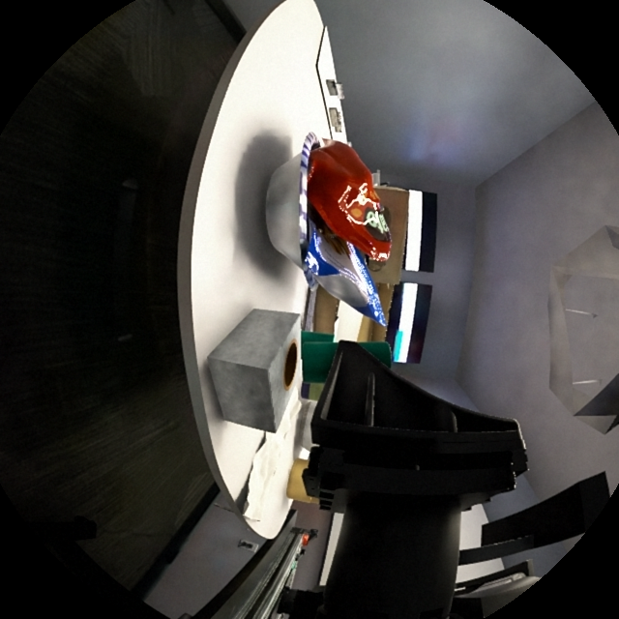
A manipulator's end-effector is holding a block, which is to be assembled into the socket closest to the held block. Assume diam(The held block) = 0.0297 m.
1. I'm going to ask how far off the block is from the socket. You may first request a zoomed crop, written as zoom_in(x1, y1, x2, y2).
zoom_in(230, 260, 410, 440)
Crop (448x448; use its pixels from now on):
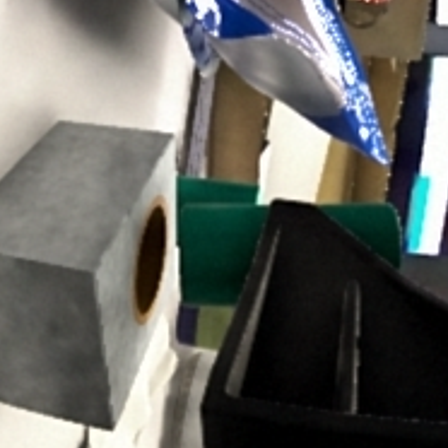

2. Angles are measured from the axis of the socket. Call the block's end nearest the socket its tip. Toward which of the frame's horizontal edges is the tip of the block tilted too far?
Toward the bottom edge

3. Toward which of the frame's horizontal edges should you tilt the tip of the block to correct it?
Toward the top edge

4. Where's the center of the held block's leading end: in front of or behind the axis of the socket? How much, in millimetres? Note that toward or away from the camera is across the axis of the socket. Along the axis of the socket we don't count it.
Unclear from this view: probably between 13.0 mm in front and 1.0 mm behind. I'd look again from closer, or from another side.

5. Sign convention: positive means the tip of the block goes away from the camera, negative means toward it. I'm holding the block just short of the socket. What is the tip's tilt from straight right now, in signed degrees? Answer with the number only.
-5

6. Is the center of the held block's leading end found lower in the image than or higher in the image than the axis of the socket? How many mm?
2.7 mm higher
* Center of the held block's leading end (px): (183,255)
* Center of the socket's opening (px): (152,260)
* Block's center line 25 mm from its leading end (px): (270,255)
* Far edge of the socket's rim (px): (164,261)
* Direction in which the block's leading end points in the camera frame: [-1.00, 0.01, 0.07]
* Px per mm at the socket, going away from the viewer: 0.8
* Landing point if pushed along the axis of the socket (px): (151,250)
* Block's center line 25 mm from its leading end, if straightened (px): (270,267)
